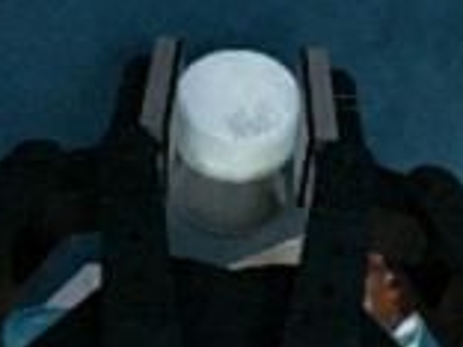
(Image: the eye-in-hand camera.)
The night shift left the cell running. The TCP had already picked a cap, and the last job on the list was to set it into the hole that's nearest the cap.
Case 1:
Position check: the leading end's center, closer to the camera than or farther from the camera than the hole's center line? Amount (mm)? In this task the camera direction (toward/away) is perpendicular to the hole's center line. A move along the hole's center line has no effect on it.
0 mm

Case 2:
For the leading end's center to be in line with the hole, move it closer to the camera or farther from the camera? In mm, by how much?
0 mm
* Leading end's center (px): (235, 134)
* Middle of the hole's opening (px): (229, 187)
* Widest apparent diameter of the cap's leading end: 119 px
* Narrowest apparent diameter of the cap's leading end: 92 px
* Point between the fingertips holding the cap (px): (238, 86)
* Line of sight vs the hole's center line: 39°
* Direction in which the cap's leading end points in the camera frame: [-0.01, 0.70, 0.71]
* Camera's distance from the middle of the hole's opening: 22.0 cm
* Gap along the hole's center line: 22 mm
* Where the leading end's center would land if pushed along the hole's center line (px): (229, 188)
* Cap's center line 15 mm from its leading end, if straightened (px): (239, 93)
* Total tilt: 3°
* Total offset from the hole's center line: 0 mm
